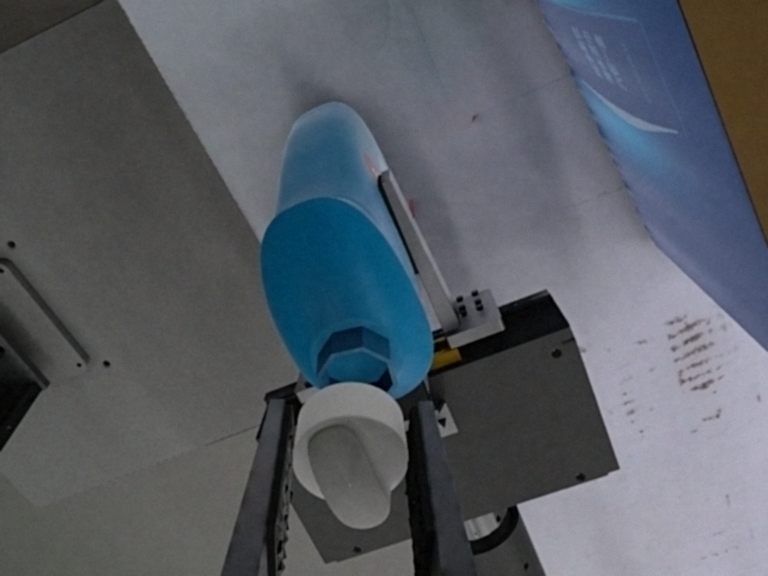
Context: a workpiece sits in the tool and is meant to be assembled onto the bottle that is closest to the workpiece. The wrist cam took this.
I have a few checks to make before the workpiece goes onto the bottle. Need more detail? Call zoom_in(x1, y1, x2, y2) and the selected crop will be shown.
zoom_in(260, 320, 460, 520)
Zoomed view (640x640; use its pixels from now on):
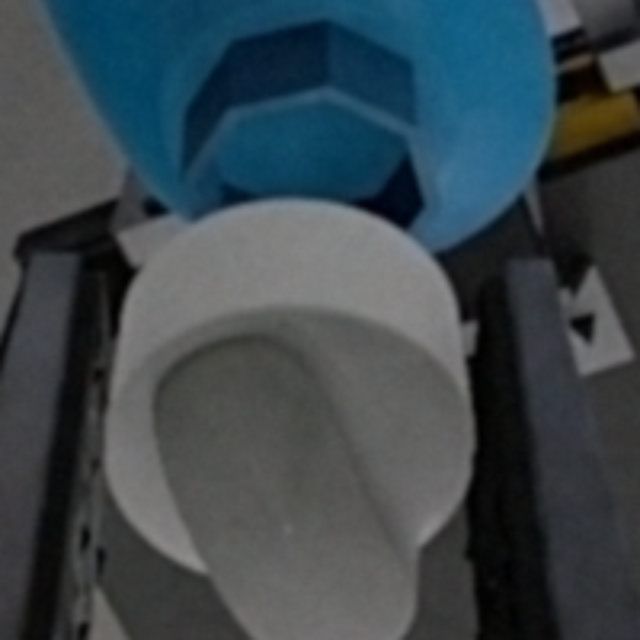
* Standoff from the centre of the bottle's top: 19.3 mm
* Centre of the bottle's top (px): (311, 195)
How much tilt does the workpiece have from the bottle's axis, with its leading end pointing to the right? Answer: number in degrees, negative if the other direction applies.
0
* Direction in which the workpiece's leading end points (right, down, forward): [-0.04, -0.48, 0.88]
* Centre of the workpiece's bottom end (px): (290, 335)
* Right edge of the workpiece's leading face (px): (458, 332)
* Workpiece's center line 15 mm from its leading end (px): (289, 450)
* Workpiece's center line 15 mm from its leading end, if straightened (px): (291, 450)
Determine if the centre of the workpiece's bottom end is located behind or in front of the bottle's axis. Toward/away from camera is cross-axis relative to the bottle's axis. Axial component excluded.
Behind
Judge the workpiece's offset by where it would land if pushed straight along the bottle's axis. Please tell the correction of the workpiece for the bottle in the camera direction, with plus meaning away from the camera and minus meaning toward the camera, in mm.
-1.7 mm
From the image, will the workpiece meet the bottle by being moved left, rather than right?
No
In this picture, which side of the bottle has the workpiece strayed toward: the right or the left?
It has strayed toward the left.
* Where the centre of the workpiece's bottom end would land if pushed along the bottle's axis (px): (290, 208)
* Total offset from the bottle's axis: 2.7 mm
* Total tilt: 0°
